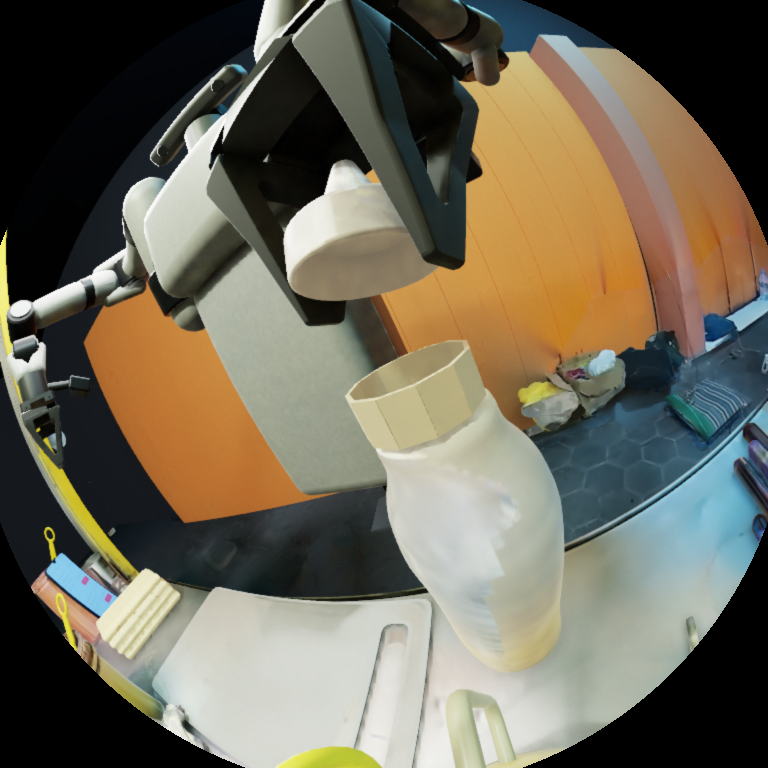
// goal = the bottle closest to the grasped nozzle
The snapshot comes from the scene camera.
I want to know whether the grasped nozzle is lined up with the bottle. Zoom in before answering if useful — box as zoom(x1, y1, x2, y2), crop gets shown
zoom(130, 70, 550, 490)
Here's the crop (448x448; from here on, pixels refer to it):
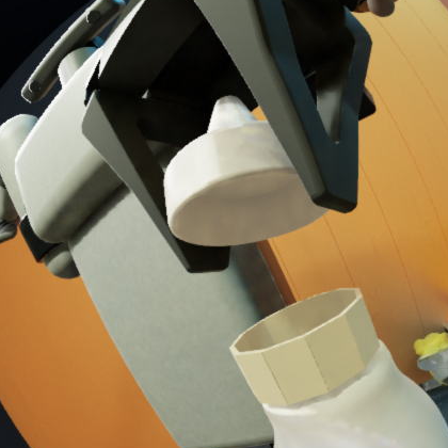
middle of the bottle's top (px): [294, 317]
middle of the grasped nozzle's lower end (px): [253, 219]
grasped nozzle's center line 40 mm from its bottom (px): [235, 110]
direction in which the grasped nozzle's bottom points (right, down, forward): [0.16, 0.99, -0.02]

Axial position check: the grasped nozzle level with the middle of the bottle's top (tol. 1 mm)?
no
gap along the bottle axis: 28.2 mm
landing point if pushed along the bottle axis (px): [299, 316]

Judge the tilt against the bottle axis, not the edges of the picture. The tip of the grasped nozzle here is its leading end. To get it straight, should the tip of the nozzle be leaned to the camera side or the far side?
Lean it 17° to the far side.

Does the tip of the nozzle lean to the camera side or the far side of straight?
It leans to the camera side, by 17°.

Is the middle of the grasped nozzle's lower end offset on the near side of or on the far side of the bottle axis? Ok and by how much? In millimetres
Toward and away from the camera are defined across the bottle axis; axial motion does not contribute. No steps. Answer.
near side, 0.9 mm
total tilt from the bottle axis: 22°
